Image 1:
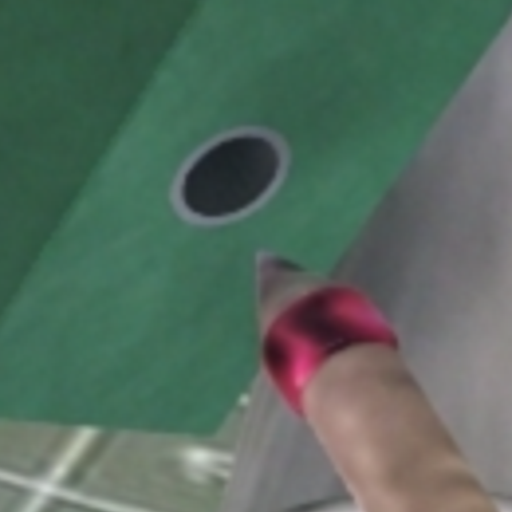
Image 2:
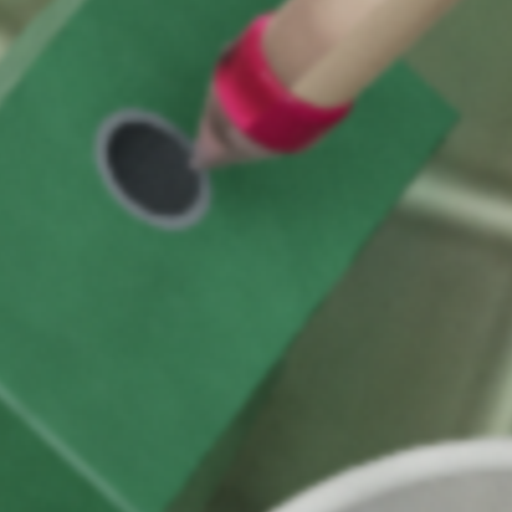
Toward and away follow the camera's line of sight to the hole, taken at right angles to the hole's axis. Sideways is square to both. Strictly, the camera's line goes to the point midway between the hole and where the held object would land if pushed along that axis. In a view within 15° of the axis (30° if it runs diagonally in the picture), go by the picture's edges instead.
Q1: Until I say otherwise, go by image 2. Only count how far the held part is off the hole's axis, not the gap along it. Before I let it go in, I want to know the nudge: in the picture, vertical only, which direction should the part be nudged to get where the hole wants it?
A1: Up
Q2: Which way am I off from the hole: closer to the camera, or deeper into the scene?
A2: Closer to the camera.
